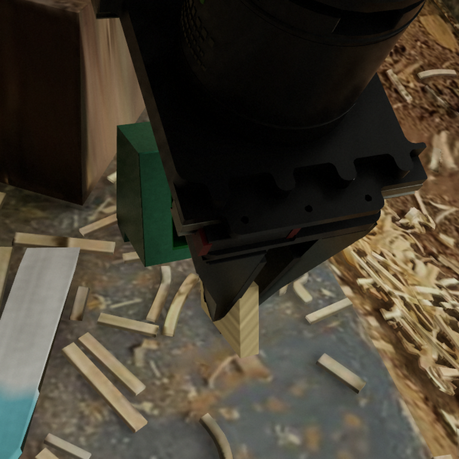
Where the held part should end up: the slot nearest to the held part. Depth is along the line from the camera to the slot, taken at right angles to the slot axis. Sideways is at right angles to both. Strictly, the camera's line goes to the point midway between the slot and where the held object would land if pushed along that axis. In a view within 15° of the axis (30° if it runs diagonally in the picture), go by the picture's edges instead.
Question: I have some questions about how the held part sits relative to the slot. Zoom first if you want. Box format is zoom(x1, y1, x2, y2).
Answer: zoom(100, 120, 370, 390)
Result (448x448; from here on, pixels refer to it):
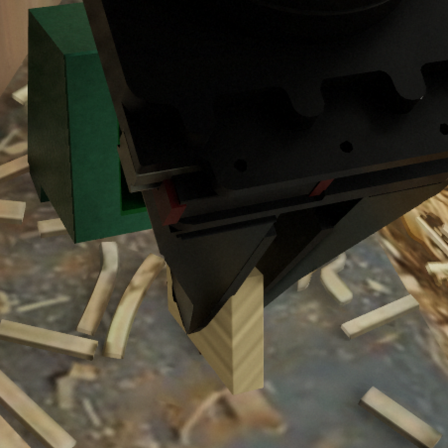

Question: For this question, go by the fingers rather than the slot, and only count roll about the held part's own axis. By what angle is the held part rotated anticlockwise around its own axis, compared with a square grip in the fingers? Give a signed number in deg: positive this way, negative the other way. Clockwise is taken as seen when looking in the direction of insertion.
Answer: 0

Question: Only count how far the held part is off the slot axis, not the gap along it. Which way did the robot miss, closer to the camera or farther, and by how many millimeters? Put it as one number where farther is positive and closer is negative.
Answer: +18.2 mm

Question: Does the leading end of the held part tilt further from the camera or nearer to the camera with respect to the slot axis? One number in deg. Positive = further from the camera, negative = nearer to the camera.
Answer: 4

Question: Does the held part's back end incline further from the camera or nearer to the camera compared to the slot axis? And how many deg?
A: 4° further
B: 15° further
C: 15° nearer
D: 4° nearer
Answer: D

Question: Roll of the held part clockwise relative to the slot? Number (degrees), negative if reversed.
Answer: 0
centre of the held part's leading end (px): (180, 256)
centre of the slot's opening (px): (135, 158)
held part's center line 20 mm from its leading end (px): (208, 290)
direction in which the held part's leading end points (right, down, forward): [-0.38, -0.36, 0.86]
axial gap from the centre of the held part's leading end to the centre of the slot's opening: 22.9 mm
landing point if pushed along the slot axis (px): (151, 216)
